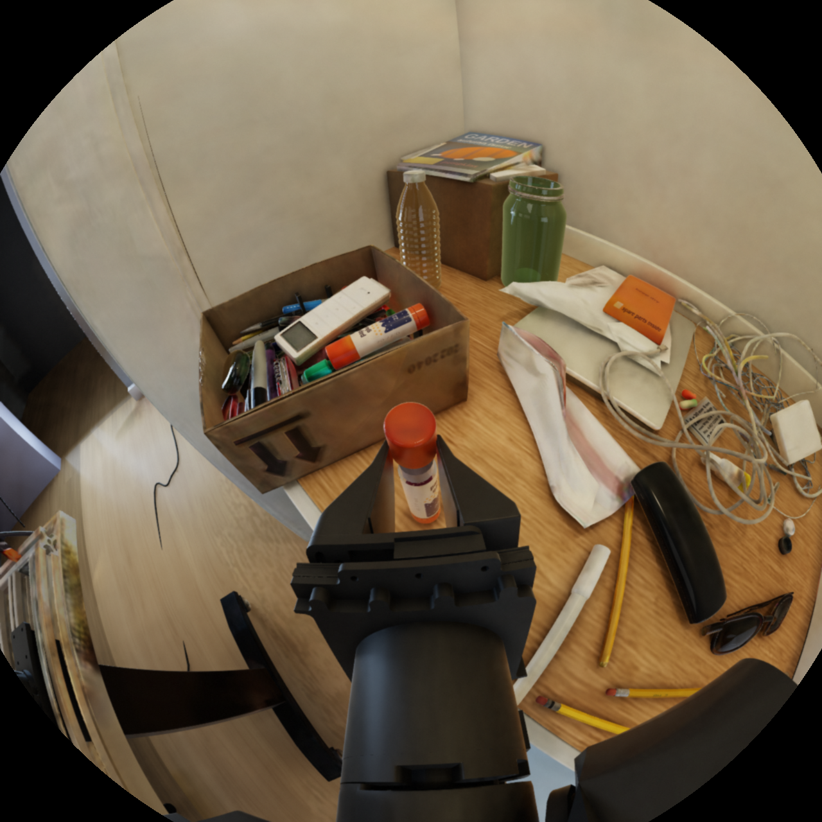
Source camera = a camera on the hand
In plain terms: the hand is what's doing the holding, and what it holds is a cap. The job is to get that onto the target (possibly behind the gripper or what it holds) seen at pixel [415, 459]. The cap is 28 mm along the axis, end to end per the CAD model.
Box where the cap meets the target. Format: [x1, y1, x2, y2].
[360, 410, 460, 510]
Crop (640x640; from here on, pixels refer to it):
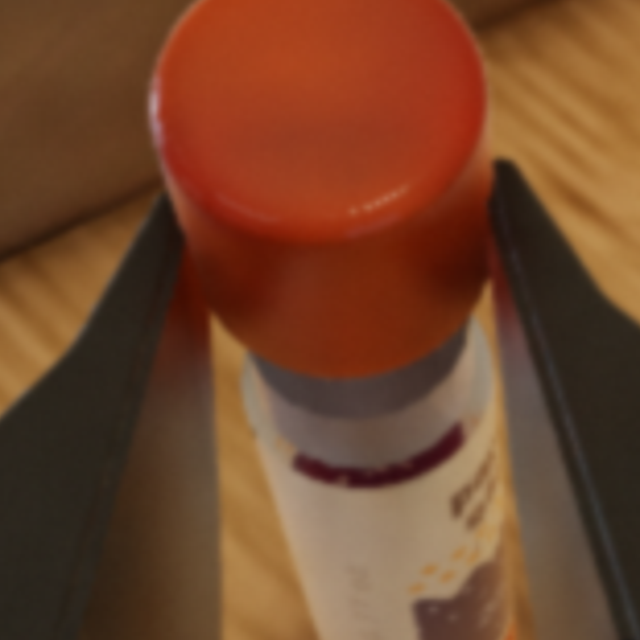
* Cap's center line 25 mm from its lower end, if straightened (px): (318, 75)
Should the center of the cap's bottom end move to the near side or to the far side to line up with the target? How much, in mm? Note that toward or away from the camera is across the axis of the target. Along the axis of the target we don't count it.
Far side, 2.1 mm
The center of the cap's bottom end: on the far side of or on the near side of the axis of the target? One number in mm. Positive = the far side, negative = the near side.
-2.1
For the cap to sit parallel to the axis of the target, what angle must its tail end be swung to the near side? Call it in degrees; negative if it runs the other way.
-6
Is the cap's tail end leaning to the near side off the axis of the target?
Yes
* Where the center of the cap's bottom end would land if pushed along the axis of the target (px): (359, 337)
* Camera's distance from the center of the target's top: 20.3 cm
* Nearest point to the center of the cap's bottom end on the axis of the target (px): (341, 220)
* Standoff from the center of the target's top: 18.1 mm
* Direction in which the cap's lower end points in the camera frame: [0.06, 0.53, 0.84]
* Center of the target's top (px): (356, 318)
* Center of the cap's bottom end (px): (343, 240)
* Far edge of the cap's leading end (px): (323, 110)
